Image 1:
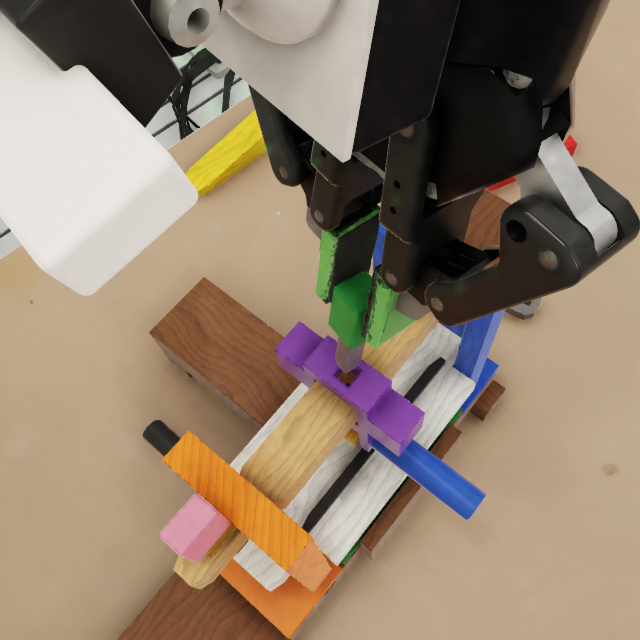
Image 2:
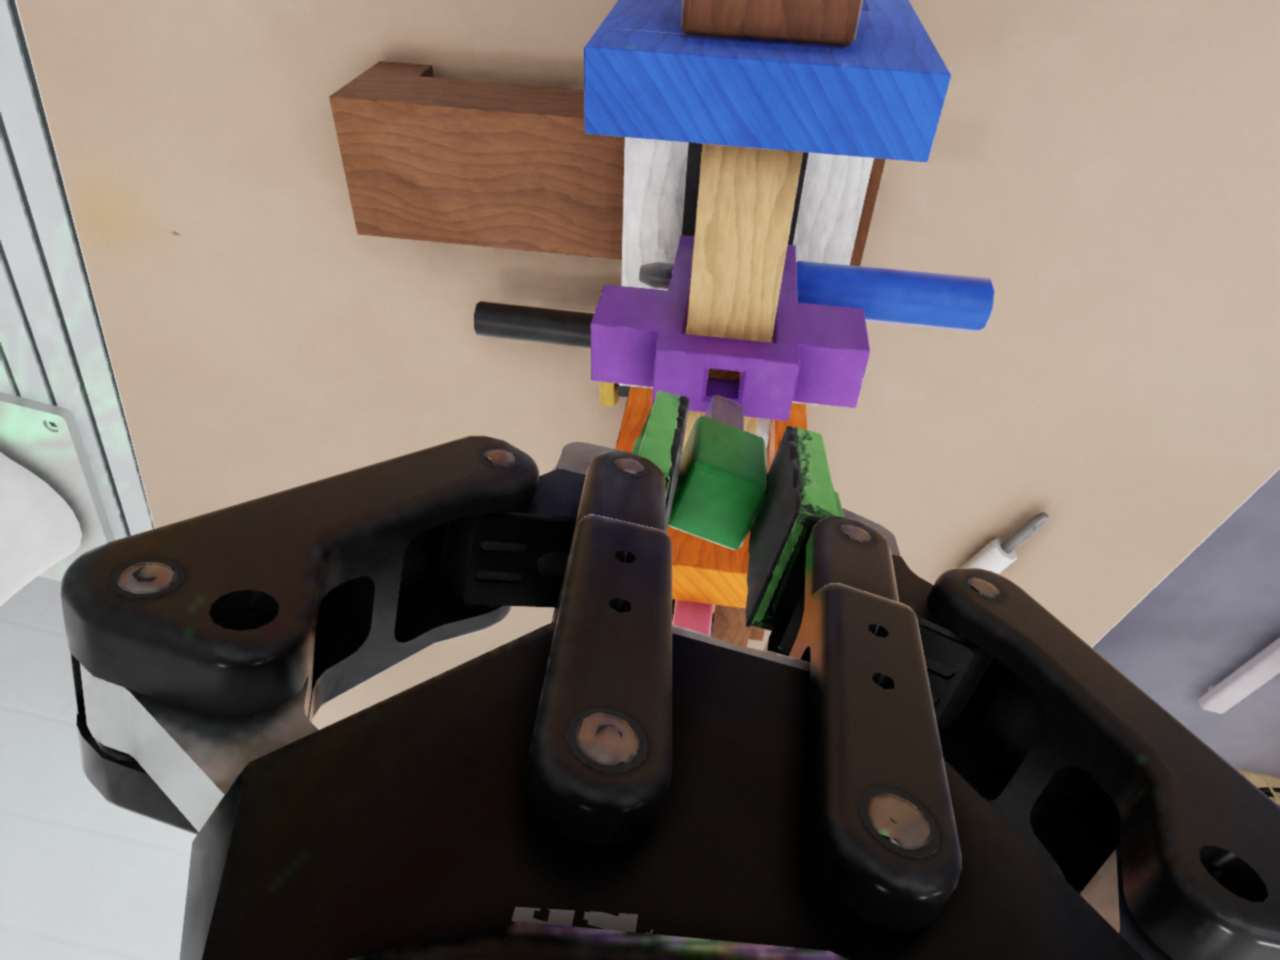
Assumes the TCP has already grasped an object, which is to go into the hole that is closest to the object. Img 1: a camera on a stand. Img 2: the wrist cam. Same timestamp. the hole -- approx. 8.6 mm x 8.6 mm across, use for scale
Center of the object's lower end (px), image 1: (346, 367)
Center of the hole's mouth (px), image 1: (346, 372)
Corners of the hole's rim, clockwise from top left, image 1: (344, 358), (361, 371), (348, 386), (331, 374)
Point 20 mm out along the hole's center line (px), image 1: (344, 355)
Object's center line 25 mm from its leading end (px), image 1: (353, 333)
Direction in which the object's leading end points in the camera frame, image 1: [-0.08, 0.59, 0.81]
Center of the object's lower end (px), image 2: (723, 407)
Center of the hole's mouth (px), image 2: (723, 386)
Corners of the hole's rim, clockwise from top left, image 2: (706, 369), (743, 372), (739, 403), (703, 399)
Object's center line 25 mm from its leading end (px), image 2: (720, 449)
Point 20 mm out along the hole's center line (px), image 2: (718, 434)
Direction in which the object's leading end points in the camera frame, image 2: [0.12, -0.46, 0.88]
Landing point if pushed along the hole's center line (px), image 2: (724, 388)
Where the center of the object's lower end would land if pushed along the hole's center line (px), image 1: (346, 374)
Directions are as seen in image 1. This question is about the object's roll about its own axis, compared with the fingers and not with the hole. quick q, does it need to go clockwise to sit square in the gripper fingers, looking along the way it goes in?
no
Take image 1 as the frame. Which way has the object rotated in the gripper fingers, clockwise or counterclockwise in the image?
Clockwise
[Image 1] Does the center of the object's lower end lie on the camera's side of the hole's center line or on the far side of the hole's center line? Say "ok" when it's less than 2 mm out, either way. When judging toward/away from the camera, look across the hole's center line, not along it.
ok
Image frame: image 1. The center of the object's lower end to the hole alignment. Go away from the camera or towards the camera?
Away
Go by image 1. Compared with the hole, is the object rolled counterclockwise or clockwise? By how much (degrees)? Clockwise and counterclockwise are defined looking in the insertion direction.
16° clockwise
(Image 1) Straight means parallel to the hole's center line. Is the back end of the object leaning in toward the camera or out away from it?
away
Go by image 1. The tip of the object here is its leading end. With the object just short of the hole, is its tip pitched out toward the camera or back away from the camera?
Out toward the camera
